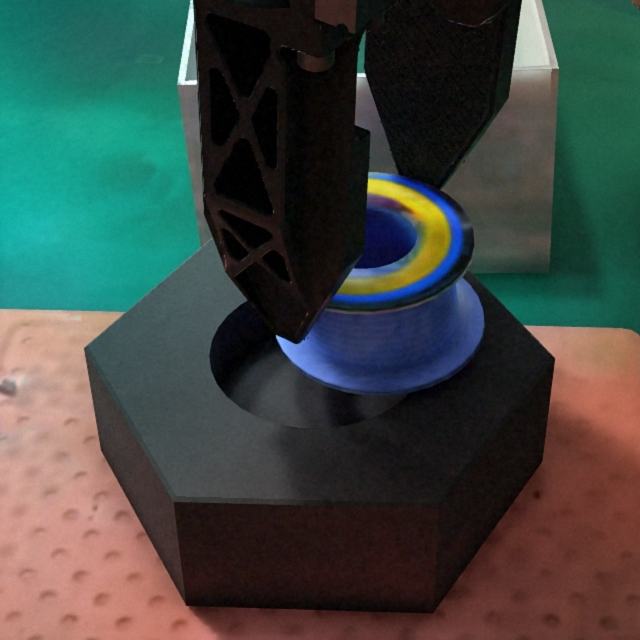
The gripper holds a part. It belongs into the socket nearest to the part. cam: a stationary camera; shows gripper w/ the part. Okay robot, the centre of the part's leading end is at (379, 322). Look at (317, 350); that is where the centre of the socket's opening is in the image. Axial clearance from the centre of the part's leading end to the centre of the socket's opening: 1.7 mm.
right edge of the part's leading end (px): (486, 320)
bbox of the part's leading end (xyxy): [275, 257, 484, 395]
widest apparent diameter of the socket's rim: 216 px
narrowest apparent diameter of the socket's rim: 146 px
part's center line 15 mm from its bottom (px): (378, 264)
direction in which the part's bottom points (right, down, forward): [0.04, 0.77, 0.64]
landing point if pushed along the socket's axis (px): (379, 329)
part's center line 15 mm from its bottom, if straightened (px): (380, 264)
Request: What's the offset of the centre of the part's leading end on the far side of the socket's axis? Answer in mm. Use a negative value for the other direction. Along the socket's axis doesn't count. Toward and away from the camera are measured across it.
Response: 6.6
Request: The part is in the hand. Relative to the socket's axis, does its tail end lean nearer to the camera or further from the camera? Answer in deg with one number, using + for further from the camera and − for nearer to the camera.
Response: 0.3
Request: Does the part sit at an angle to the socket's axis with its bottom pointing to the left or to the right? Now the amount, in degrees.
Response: right, 1.1°
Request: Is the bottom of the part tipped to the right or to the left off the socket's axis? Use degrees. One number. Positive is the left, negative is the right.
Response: -1.1
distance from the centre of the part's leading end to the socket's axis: 14.1 mm
